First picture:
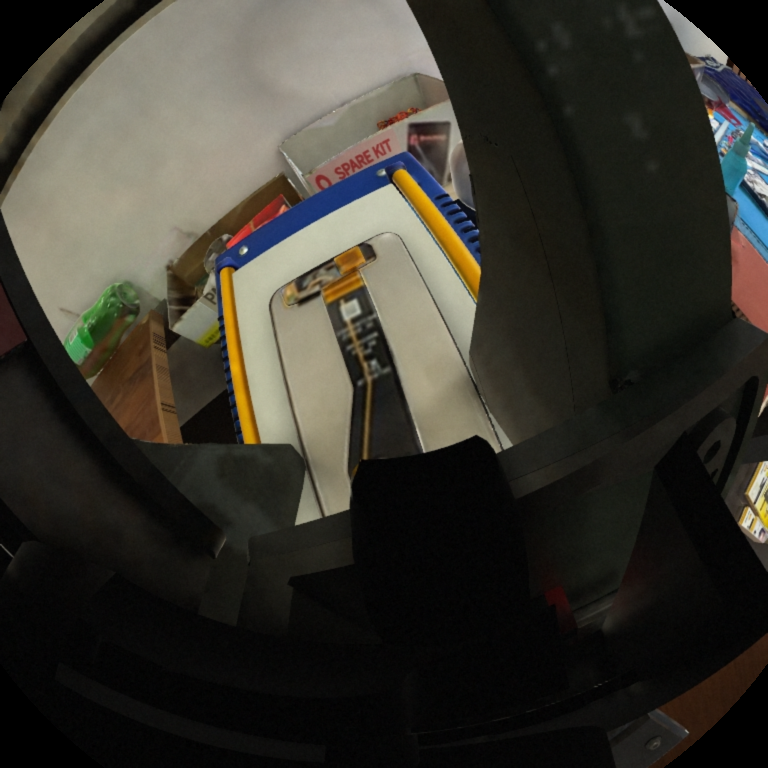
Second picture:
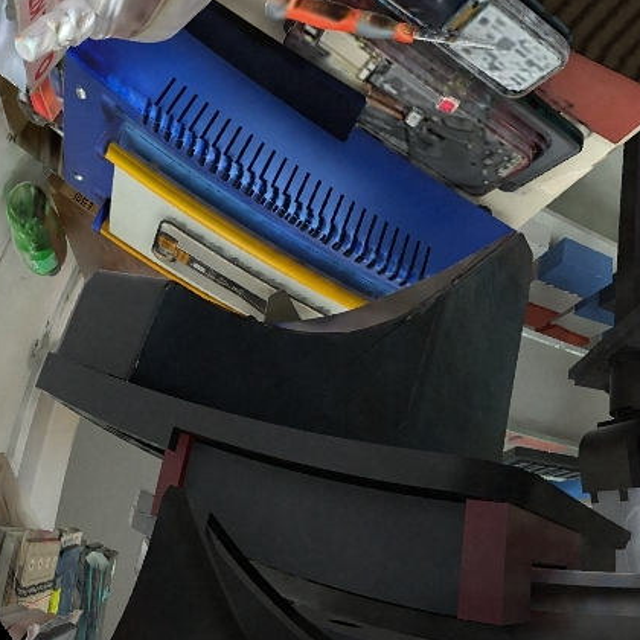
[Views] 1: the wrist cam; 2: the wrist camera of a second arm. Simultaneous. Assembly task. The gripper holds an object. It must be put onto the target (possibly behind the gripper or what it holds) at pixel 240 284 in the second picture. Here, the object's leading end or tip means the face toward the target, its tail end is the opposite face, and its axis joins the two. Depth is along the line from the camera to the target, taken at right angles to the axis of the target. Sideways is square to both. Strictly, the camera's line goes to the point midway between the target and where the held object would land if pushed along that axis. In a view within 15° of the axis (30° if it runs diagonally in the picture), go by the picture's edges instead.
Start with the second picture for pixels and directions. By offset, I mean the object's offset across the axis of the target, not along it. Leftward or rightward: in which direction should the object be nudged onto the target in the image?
Leftward

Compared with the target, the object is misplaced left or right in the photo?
Right
